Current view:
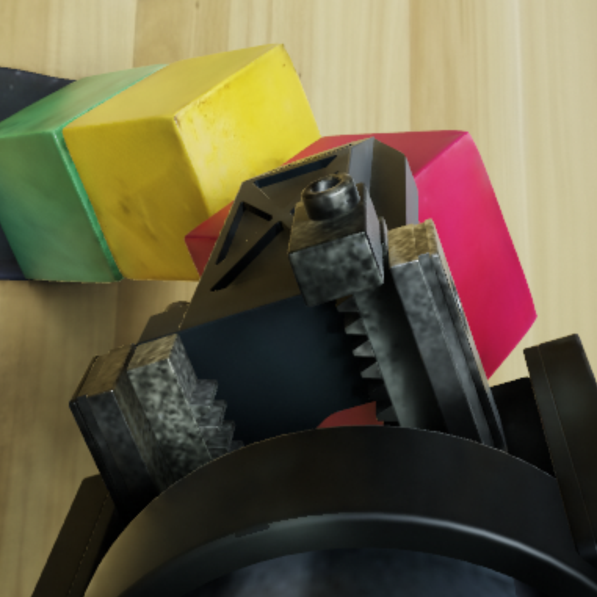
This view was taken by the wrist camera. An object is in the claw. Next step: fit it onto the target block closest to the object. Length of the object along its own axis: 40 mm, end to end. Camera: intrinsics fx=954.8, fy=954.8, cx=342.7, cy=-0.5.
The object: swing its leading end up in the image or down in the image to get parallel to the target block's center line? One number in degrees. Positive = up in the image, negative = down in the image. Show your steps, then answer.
Leading end at (292, 269)
10 mm back along its center line: (327, 274)
If it were straight, that would be at (330, 271)
The difference has a component of 3.1 px down in the image
At about 5.47 px/mm, that's 3.1 / 5.47 = 0.6 mm
Its rear end leans asin(0.6 / 10) = 3° that way, so its leading end points up in the image
Answer: -3
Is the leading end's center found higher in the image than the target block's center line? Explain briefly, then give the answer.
Leading end at (292, 269), target block at (265, 156)
Gap along the axis ≈ 12.9 mm
Pushed straight on, it lands at (246, 268)
Its miss has a component of 111.5 px down in the image
Scale that way ≈ 4.87 px/mm
Offset = 111.5 / 4.87 = 22.9 mm
Answer: no
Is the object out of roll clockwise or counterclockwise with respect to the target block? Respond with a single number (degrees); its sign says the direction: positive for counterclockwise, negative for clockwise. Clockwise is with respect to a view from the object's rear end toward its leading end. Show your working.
Across its leading end, its midline runs from (256, 181) to (326, 355)
Matched to the target block, that would run from (256, 181) to (326, 355)
So it's rolled about 0°
Answer: 0
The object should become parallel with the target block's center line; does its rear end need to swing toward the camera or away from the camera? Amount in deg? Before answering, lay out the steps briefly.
Leading end at (292, 269)
10 mm back along its center line: (327, 274)
If it were straight, that would be at (330, 271)
The difference has a component of 3.1 px toward the camera
At about 3.5 px/mm, that's 3.1 / 3.5 = 0.9 mm
Its rear end leans asin(0.9 / 10) = 5° that way, so its leading end points away from the camera
Answer: away, 5°
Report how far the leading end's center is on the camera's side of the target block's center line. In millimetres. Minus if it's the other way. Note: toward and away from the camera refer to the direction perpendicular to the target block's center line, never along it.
5.6
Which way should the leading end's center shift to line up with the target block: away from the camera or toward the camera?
away
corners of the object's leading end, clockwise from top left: (180, 236), (321, 133), (385, 298), (259, 421)
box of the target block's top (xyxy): [168, 39, 345, 287]
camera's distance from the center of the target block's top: 20.9 cm
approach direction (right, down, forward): [-0.76, 0.16, 0.63]
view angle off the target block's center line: 45°
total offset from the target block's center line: 23.6 mm
